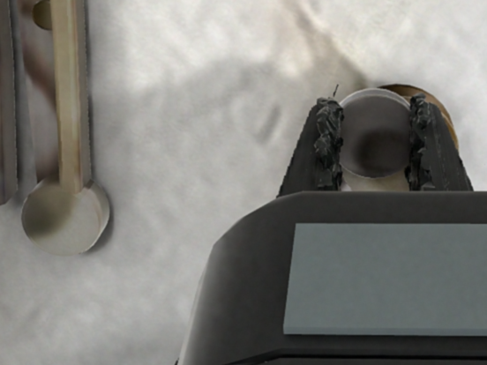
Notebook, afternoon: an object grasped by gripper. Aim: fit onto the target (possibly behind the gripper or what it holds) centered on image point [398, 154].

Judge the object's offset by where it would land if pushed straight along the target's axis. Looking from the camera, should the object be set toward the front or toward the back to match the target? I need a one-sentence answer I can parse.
It should be set toward the back.

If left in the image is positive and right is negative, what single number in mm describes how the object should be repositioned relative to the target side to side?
-4 mm

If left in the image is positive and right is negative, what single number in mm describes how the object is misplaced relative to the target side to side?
+4 mm
